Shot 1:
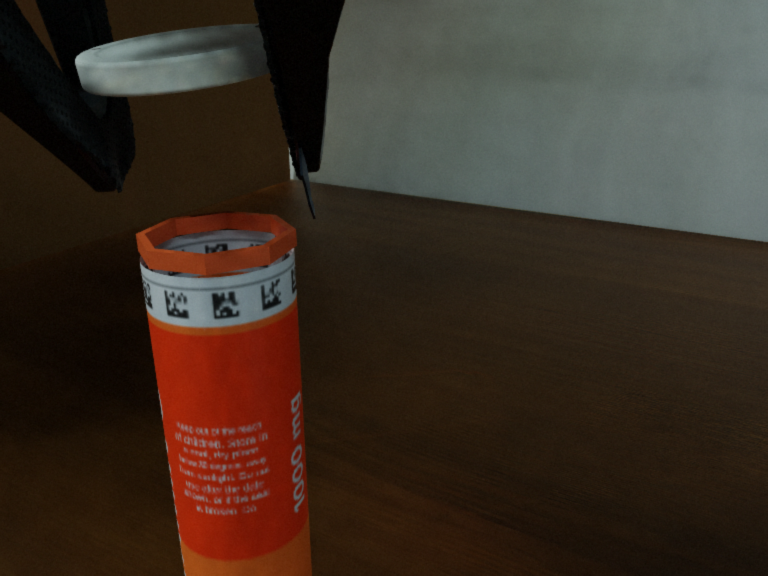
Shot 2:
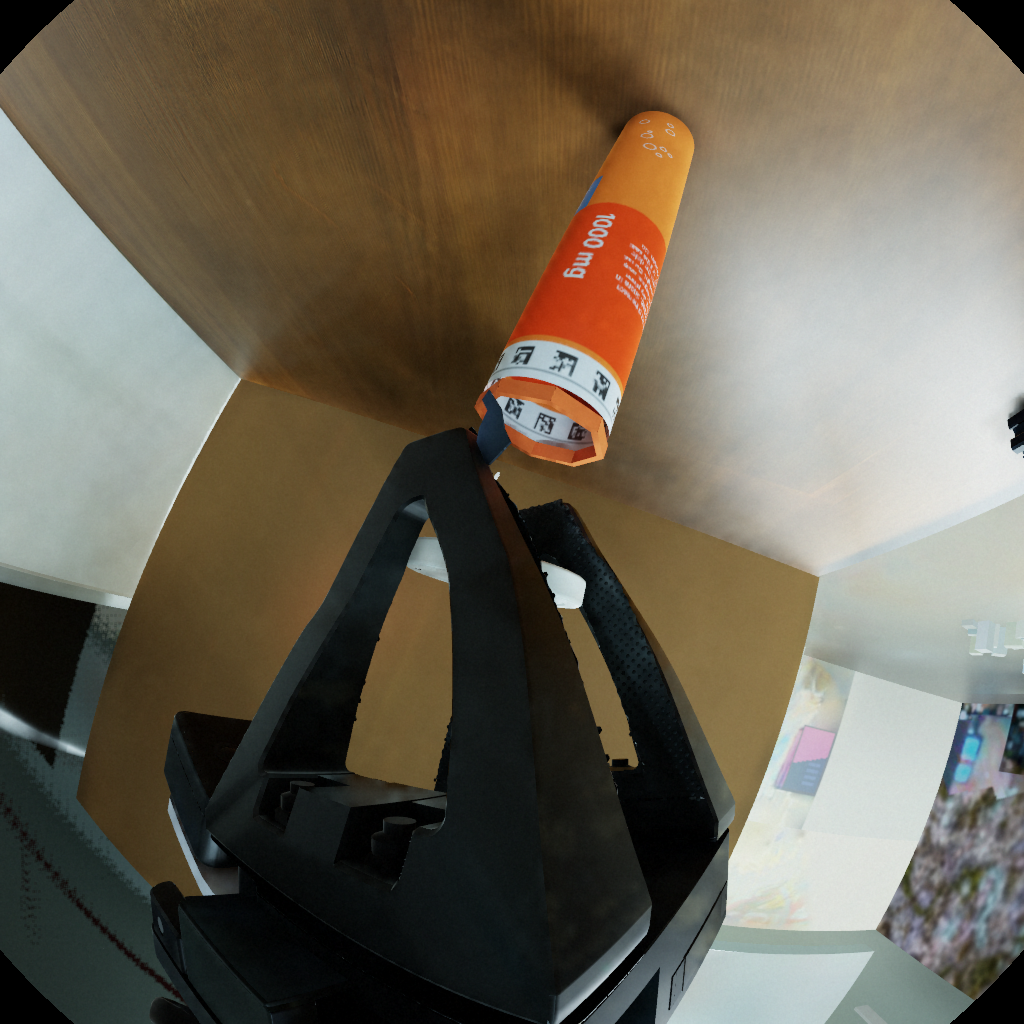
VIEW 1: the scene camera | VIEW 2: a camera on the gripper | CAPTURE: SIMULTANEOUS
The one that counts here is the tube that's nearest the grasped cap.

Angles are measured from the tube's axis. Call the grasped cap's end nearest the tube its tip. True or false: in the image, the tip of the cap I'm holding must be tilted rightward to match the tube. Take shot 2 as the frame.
True

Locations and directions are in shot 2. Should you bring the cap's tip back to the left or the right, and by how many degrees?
The right, 8°

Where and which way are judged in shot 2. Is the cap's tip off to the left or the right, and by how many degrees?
The left, 8°

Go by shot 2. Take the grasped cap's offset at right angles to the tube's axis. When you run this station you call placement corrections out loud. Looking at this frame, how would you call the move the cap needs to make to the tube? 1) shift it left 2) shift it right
1

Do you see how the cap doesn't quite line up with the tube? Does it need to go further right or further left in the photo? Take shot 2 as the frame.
It needs to go further left.
